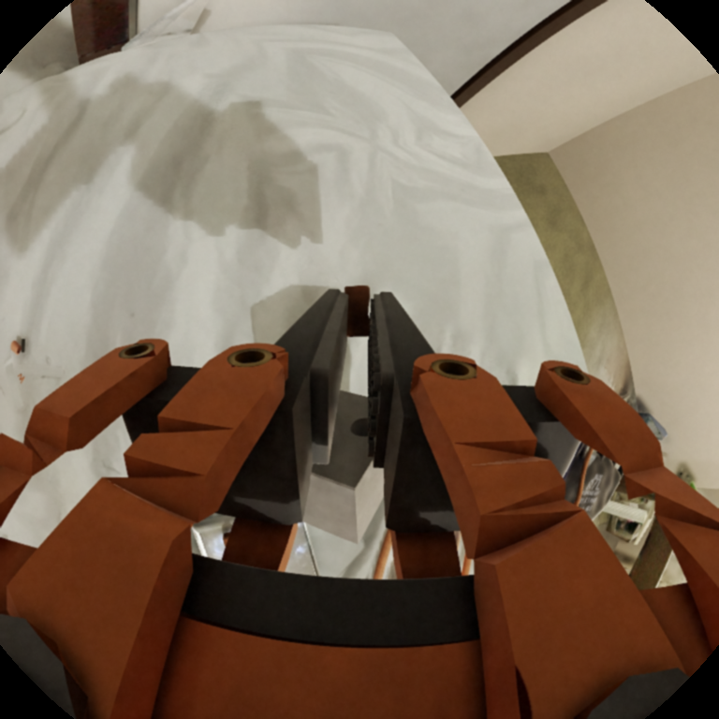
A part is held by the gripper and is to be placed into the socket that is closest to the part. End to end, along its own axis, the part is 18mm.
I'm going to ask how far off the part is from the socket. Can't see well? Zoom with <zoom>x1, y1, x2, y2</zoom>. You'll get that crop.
<zoom>240, 230, 490, 480</zoom>
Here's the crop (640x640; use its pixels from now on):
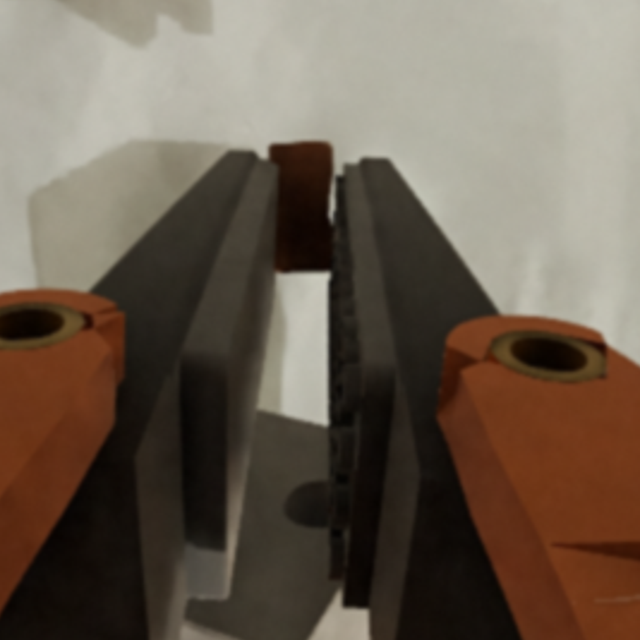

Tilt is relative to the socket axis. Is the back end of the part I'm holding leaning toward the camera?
No.

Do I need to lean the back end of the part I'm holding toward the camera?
Yes.

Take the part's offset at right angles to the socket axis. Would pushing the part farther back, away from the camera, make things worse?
Yes
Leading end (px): [305, 273]
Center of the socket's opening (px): [322, 503]
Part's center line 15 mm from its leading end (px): [301, 161]
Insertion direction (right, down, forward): [0.02, 0.89, 0.46]
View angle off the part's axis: 81.8°
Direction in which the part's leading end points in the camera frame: [0.03, 0.98, 0.21]
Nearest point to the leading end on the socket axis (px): [319, 302]
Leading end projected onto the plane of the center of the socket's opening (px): [309, 466]
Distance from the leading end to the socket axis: 0.0093 m
